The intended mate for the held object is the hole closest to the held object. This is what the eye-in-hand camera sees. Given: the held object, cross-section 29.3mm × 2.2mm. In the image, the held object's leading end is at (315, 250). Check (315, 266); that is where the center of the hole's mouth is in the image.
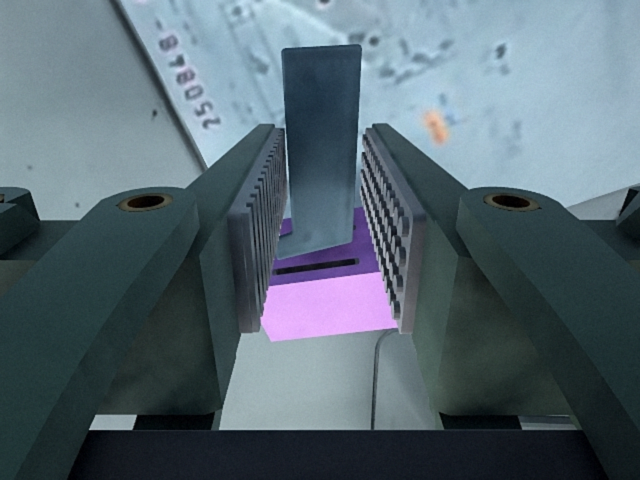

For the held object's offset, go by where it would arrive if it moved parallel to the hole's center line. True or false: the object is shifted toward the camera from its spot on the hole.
True

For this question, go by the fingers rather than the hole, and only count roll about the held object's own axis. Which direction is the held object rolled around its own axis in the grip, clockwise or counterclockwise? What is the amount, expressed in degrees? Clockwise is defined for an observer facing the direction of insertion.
Counterclockwise, 24°

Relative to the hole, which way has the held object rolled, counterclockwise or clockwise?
Counterclockwise

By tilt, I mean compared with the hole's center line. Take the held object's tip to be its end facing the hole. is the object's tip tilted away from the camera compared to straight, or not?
no

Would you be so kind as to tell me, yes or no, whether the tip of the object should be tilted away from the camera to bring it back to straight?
Yes

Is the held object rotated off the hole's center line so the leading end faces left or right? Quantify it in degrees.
Left, 16°

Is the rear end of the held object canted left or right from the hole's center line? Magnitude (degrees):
Right, 16°
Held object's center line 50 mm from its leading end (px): (319, 104)
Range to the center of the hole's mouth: 15.0 cm
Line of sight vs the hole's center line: 41°
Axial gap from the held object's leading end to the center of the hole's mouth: 10.7 mm
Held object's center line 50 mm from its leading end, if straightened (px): (276, 124)
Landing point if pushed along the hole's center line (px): (321, 269)
